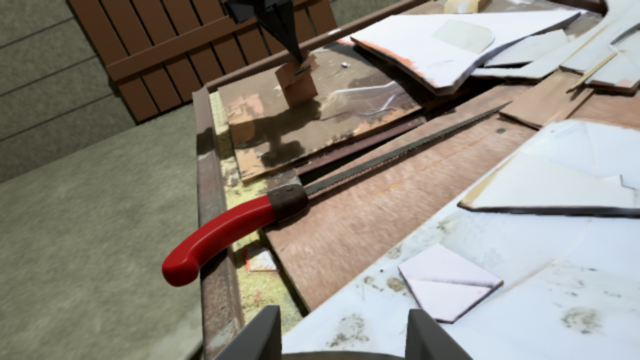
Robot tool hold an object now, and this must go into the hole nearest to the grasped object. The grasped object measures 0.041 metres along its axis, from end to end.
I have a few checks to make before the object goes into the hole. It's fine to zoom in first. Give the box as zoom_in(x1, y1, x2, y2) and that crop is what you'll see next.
zoom_in(250, 10, 350, 110)
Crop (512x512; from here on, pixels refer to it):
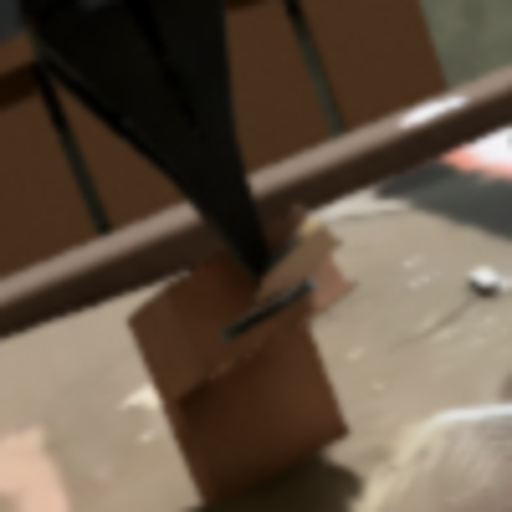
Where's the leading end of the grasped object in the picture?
(285, 286)
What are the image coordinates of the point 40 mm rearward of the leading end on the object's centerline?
(318, 221)
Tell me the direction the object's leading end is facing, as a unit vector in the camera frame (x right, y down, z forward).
[-0.22, 0.18, 0.96]
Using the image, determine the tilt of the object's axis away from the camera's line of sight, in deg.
24.9°
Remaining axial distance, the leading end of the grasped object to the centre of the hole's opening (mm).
Can't tell exactly at this size: probably 0 to 21 mm. A closer look would settle it.
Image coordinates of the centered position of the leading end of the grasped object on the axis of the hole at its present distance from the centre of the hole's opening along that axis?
(270, 307)
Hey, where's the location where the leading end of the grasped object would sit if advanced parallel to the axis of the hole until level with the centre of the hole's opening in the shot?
(282, 288)
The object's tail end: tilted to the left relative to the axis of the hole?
yes
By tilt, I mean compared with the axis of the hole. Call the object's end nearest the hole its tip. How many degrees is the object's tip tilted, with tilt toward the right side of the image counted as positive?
4.3°
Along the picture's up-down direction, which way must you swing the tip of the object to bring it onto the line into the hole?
Upward
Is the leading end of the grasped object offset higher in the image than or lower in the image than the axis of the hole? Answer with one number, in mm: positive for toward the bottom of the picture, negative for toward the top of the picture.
-5.6
